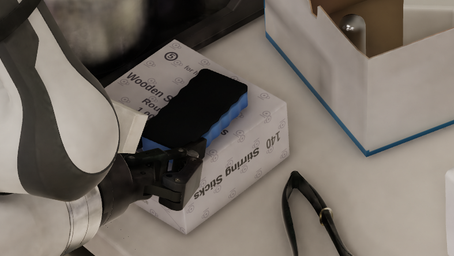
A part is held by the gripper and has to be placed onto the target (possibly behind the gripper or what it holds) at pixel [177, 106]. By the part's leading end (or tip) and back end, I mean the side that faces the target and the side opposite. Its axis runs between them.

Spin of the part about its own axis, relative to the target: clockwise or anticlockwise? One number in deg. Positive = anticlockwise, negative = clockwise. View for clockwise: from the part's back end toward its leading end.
9
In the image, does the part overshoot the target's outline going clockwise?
No.
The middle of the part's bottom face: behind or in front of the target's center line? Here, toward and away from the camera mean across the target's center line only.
in front
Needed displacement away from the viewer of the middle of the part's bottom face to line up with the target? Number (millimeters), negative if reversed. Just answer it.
32.0
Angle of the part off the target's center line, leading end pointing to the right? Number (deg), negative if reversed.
0
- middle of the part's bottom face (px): [195, 126]
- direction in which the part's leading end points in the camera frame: [0.04, 0.76, 0.65]
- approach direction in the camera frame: [0.04, 0.76, 0.64]
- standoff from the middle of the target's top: 1.8 mm
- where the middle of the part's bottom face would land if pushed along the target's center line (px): [195, 128]
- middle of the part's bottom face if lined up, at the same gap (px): [177, 105]
